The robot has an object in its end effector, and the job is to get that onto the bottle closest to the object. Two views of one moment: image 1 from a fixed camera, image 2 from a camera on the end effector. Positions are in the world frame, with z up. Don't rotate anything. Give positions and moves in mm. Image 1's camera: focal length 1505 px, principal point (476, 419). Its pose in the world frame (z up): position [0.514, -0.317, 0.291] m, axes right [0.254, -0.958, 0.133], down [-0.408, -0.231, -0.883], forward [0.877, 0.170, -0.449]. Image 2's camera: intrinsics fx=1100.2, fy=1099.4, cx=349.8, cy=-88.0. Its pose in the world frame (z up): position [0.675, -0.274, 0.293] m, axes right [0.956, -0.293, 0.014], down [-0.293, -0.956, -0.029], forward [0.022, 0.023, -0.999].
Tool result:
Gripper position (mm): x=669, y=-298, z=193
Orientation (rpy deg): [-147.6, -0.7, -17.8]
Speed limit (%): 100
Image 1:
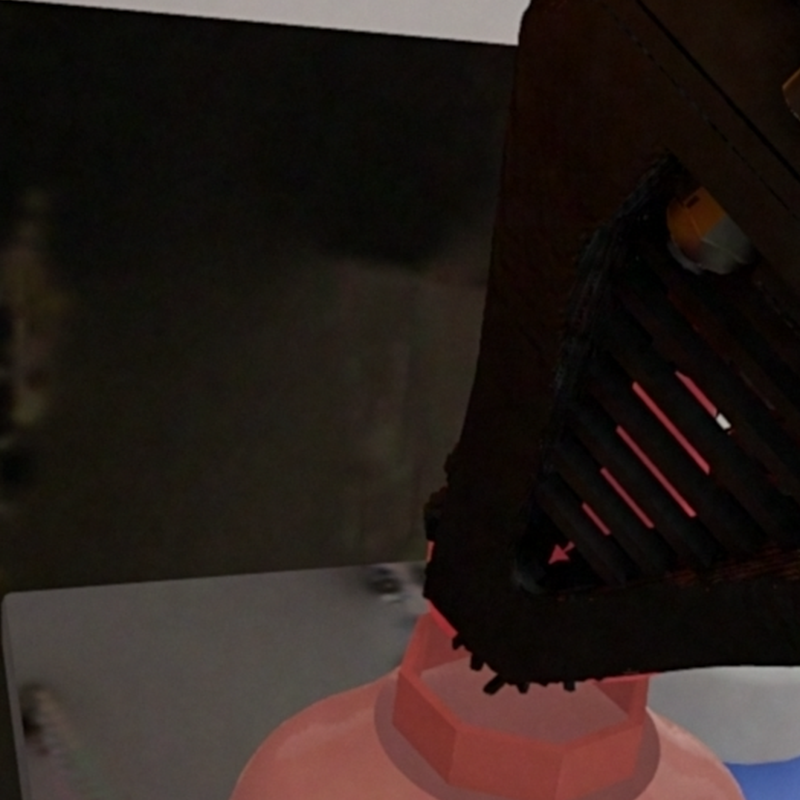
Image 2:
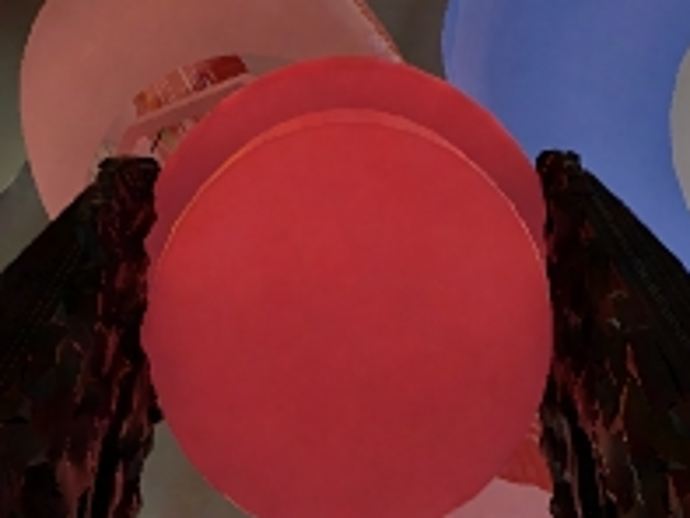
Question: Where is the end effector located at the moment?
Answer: x=669, y=-298, z=193

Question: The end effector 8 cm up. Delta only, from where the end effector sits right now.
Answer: x=0, y=0, z=80
